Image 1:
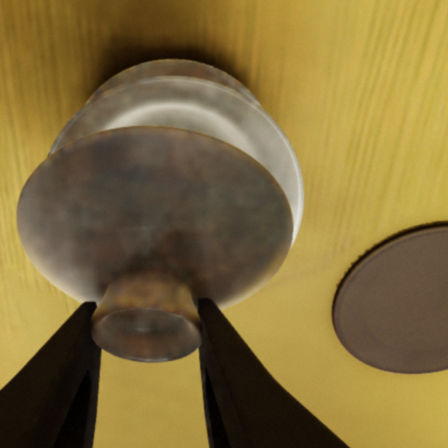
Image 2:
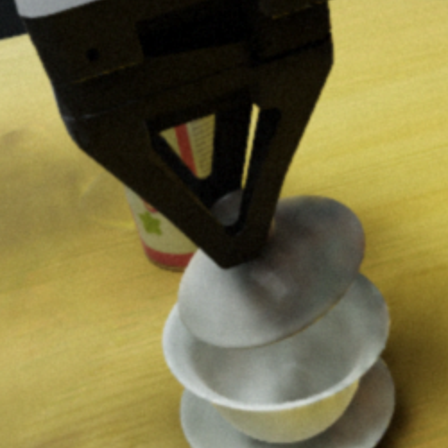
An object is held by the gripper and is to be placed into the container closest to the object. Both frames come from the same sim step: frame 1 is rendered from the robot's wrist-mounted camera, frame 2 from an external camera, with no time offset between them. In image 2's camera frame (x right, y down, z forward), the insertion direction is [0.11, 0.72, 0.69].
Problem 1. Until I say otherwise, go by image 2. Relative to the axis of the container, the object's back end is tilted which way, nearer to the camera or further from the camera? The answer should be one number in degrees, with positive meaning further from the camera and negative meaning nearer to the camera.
-4

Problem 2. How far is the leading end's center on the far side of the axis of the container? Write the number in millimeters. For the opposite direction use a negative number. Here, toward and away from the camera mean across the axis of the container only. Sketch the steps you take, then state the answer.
Image 2: leading end at (269, 269), container at (274, 322)
Image 1: leading end at (152, 240), container at (169, 212)
Let g be the gap along the axis, d the offset away from image 2's camera, and s the offset to the right in image 2
s ≈ 1.0 mm
In image 2 it looks 19.7 mm out along the axis: 0.75 g + 0.67 d = 19.7
In image 1 it looks -4.4 mm across the axis (right is positive): -0.99 d + 0.17 s = -4.4
Solving: g = 22.1 mm, d = 4.6 mm
Answer: 4.6
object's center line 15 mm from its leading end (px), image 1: (149, 285)
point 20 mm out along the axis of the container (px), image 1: (168, 242)
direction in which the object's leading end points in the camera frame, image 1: [0.06, -0.66, 0.75]
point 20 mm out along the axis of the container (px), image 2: (268, 282)
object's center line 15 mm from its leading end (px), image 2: (252, 240)
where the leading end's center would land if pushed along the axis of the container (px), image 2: (276, 314)
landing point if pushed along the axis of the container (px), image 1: (156, 206)

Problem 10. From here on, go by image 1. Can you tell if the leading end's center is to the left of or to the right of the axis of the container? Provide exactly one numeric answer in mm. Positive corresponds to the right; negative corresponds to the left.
-4.5
